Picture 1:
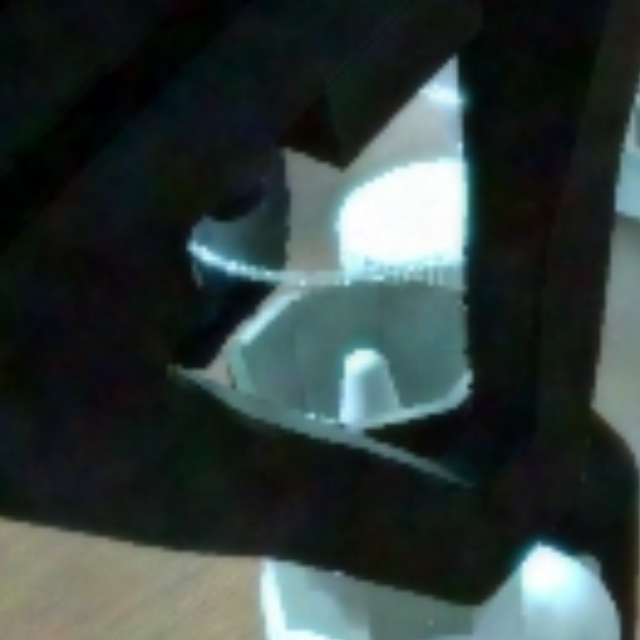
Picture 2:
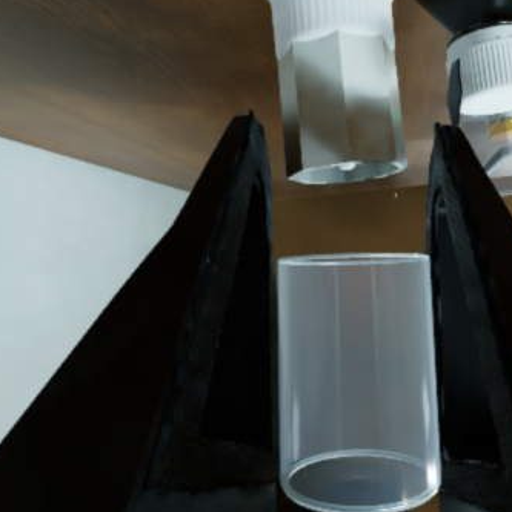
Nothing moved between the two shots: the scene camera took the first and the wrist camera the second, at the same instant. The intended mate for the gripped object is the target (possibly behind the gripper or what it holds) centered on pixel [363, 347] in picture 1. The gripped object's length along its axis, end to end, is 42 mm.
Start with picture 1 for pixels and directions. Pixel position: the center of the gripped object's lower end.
(344, 175)
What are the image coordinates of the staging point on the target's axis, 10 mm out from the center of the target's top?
(350, 252)
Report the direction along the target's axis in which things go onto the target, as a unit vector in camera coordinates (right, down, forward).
[0.15, 0.74, 0.66]
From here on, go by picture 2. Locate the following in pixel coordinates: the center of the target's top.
(347, 173)
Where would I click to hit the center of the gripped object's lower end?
(352, 257)
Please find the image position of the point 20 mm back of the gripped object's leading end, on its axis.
(356, 359)
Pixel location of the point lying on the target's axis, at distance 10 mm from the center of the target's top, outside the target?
(352, 220)
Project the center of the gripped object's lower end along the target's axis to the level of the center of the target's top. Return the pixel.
(344, 173)
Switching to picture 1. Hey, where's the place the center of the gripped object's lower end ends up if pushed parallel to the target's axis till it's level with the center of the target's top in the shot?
(366, 350)
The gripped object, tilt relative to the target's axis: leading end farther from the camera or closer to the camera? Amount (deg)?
5° farther
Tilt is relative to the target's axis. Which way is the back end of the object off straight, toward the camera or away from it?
Toward the camera, by 5°.
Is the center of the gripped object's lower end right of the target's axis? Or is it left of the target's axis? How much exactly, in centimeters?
0.03 cm right
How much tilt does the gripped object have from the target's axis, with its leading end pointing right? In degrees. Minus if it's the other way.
0
